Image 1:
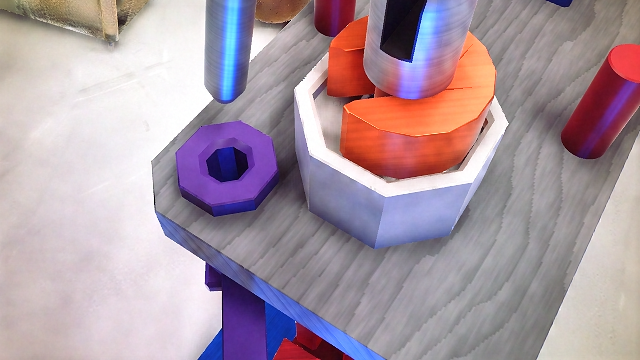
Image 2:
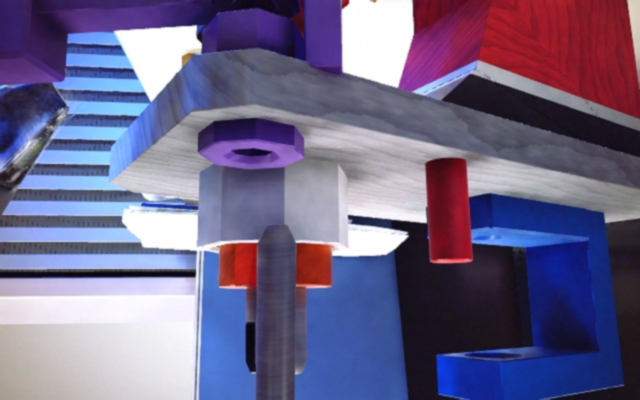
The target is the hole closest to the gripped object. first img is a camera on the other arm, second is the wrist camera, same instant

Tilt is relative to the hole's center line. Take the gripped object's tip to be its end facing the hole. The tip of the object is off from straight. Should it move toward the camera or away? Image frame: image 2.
away
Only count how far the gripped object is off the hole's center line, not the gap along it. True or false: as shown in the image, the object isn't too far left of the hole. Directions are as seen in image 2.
True
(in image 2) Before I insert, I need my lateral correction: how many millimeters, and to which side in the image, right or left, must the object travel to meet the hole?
4.8 mm, left
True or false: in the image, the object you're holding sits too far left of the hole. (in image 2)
False
